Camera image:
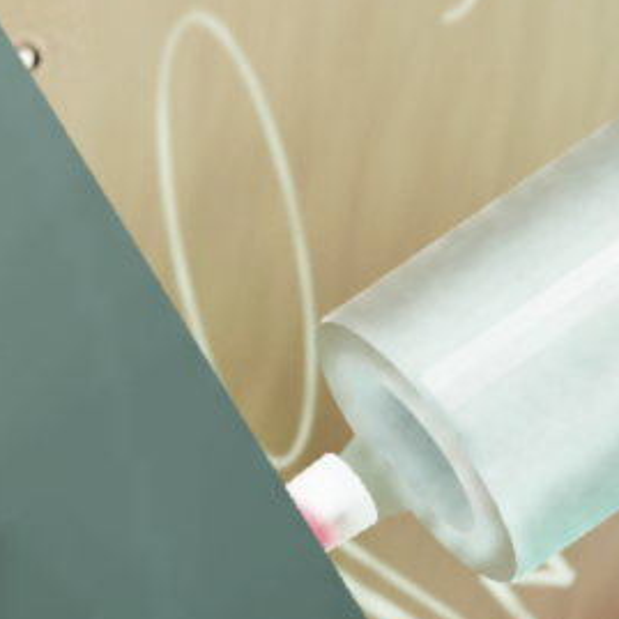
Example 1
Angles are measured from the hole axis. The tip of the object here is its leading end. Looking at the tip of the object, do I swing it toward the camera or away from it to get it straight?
Toward

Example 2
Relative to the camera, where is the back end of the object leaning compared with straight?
Toward the camera

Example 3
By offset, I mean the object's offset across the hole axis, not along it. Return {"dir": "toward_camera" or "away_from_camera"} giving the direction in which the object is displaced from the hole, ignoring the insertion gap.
{"dir": "away_from_camera"}
